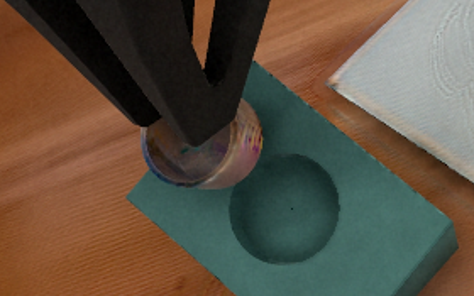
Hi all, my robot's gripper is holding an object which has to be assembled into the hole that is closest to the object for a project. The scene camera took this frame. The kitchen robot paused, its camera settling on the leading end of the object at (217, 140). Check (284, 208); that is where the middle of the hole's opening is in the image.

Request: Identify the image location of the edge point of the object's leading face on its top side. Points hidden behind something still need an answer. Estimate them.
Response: (228, 92)
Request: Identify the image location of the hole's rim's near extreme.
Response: (338, 221)
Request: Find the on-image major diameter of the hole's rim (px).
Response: 114
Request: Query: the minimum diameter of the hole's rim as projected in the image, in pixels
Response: 109
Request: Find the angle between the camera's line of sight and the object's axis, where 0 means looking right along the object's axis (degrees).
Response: 33.7
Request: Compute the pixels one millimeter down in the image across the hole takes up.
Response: 3.5
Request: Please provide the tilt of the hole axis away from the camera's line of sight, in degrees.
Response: 18.1
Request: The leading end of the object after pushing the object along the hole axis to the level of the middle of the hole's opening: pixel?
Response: (231, 145)
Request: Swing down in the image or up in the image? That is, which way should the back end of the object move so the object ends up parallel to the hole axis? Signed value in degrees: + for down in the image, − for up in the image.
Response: -3.6
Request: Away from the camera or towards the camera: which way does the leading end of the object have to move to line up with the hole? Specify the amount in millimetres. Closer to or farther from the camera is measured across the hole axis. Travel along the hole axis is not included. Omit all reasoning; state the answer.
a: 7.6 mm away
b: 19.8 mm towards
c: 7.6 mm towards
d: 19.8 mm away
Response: b
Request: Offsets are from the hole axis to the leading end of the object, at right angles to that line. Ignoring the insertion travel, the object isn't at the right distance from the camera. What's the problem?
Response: It's too far from the camera.
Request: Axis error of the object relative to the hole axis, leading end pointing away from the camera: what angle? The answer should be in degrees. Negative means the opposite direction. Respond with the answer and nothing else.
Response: -7.5
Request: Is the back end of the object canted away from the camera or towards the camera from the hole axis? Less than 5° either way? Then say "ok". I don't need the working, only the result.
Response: Away
